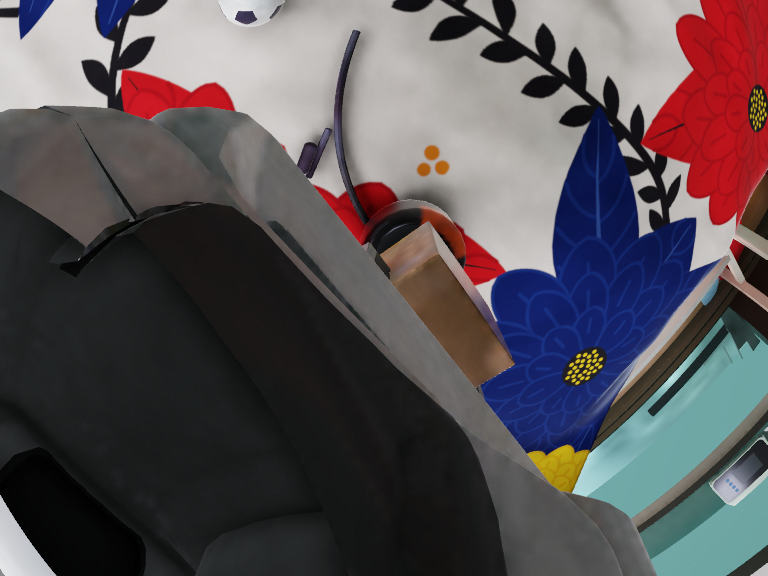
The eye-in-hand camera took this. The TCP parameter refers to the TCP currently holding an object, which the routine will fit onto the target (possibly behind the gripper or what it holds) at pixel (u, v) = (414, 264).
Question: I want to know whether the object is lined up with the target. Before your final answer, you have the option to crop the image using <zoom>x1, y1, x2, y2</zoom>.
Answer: <zoom>270, 160, 510, 400</zoom>
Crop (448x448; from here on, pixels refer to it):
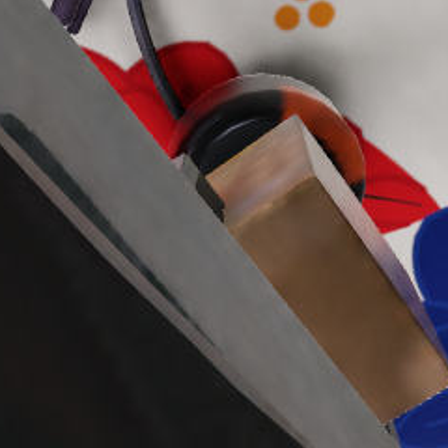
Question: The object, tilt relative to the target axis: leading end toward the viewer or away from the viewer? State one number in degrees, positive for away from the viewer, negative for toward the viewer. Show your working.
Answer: If it were straight, the object would be seen about 32° from end-on
It's seen about 23° from end-on
Its back end leans 32 - 23 = 9° toward the viewer, so its leading end points away from the viewer
=> 9
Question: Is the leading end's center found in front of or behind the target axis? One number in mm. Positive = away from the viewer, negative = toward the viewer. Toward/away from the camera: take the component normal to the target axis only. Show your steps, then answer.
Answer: Leading end at (270, 253), target at (269, 194)
Gap along the axis ≈ 15.8 mm
Pushed straight on, it lands at (262, 227)
Its miss has a component of 29.7 px away from the viewer
Scale that way ≈ 2.92 px/mm
Offset = 29.7 / 2.92 = 10.2 mm
=> 10.2
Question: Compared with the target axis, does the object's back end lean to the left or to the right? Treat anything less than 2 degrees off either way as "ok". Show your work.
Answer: Leading end at (270, 253)
10 mm back along its center line: (271, 268)
If it were straight, that would be at (275, 272)
The difference has a component of 2.8 px to the left
At about 3.65 px/mm, that's 2.8 / 3.65 = 0.8 mm
Its back end leans asin(0.8 / 10) = 5° that way, so its leading end points to the right
=> Left
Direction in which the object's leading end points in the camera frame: [0.05, -0.38, 0.93]
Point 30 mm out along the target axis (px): (284, 244)
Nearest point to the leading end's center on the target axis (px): (276, 219)
